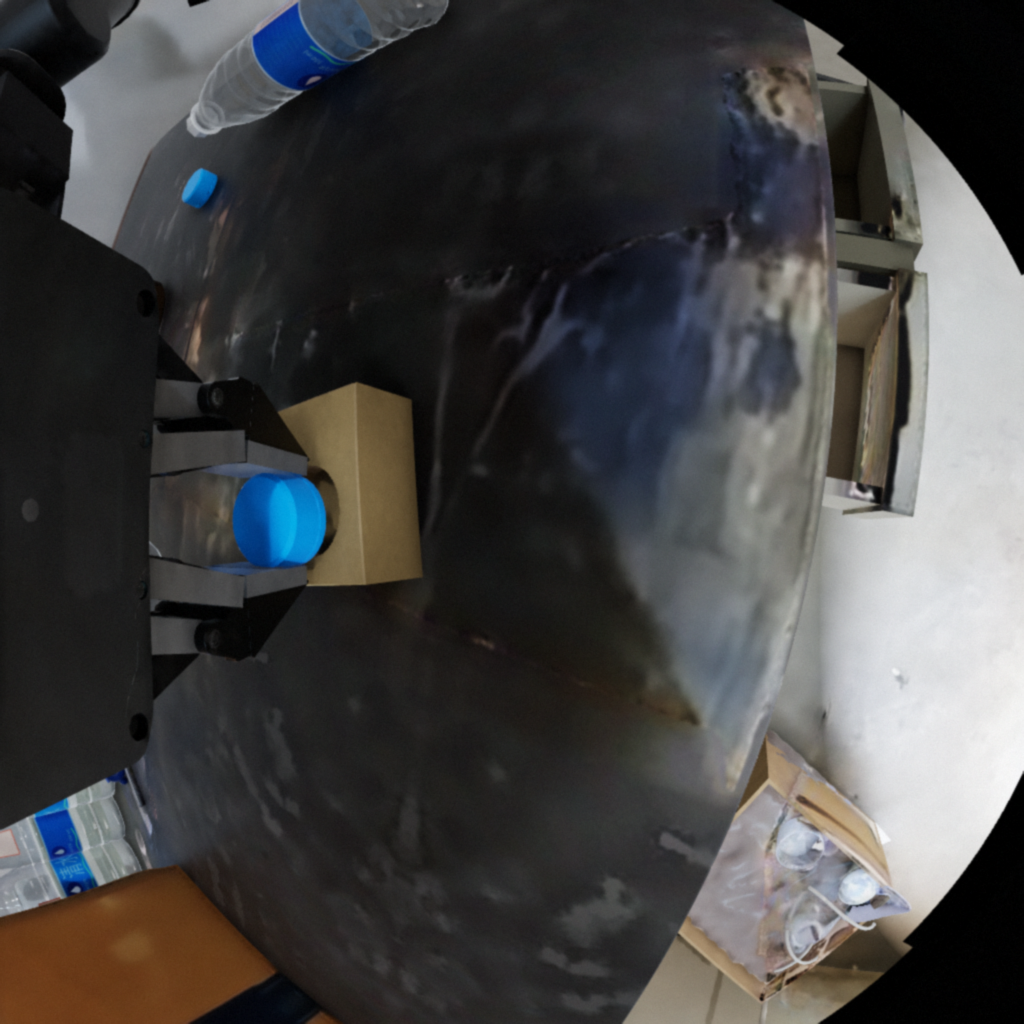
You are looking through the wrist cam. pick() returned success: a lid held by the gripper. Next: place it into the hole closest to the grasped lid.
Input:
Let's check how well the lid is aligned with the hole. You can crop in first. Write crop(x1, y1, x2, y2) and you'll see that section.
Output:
crop(130, 400, 350, 620)
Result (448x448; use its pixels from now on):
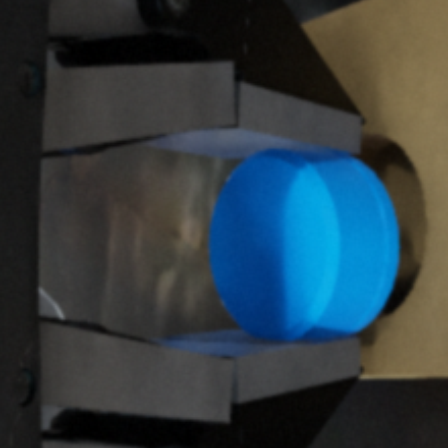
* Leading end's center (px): [331, 245]
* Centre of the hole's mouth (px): [363, 227]
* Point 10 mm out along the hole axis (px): [317, 226]
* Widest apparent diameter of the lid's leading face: 183 px
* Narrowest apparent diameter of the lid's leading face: 130 px
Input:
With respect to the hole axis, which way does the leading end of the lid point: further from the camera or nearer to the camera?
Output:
Further
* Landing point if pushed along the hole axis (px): [363, 245]
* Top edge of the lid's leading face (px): [333, 152]
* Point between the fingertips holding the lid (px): [286, 245]
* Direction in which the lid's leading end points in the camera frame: [0.31, 0.01, 0.95]
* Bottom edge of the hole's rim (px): [362, 322]
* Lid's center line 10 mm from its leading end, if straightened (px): [282, 244]
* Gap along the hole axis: 6.9 mm
